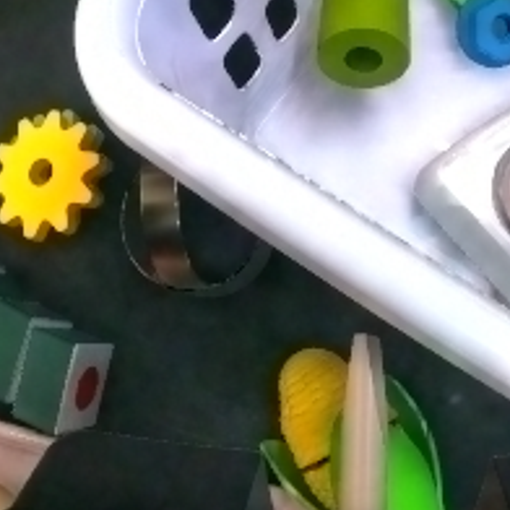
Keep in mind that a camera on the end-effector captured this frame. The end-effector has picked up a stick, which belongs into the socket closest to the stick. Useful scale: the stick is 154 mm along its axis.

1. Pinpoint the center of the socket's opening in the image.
x=363, y=59

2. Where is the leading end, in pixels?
x=367, y=335

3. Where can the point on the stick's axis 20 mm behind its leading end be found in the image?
x=365, y=410

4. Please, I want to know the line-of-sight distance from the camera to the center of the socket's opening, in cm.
20.8 cm

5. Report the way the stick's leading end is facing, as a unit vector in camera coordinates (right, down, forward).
[0.02, -0.95, 0.31]

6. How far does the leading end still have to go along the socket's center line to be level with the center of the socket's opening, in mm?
96.0 mm

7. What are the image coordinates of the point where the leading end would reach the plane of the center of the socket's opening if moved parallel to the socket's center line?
x=372, y=55

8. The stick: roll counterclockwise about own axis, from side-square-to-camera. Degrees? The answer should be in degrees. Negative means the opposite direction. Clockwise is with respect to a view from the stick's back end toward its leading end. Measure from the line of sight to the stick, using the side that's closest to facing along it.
18

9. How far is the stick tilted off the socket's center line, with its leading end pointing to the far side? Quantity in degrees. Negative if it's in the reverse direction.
-11
